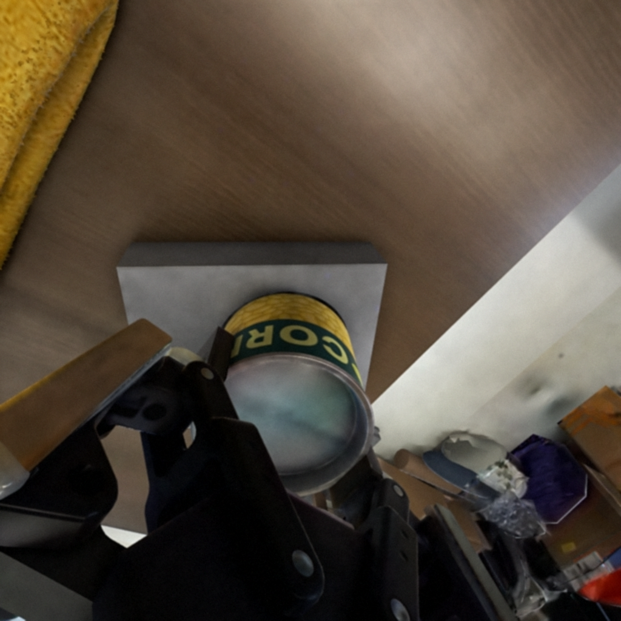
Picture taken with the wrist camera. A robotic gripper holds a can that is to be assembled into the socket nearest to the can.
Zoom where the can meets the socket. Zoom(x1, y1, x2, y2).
zoom(130, 180, 430, 480)
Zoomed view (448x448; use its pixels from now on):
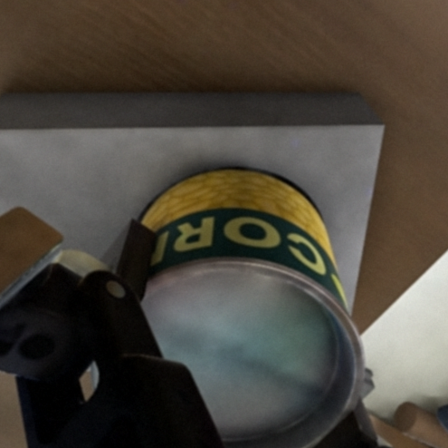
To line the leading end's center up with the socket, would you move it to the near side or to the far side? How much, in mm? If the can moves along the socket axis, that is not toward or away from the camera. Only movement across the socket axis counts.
2.8 mm to the far side
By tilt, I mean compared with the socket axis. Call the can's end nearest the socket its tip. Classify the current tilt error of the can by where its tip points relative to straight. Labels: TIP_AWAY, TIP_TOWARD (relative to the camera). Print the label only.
TIP_AWAY
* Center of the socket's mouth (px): (229, 253)
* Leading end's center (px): (232, 259)
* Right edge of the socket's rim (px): (326, 236)
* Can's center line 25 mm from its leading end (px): (231, 304)
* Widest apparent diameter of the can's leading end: 195 px
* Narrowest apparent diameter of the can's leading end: 168 px
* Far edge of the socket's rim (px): (242, 325)
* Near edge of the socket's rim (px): (214, 168)
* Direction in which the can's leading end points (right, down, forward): [-0.04, -0.41, 0.91]
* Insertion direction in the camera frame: [-0.16, -0.52, 0.84]
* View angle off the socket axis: 38°
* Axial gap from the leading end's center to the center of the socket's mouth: 7.1 mm
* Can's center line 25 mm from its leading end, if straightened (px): (242, 312)
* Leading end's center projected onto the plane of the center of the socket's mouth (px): (230, 246)
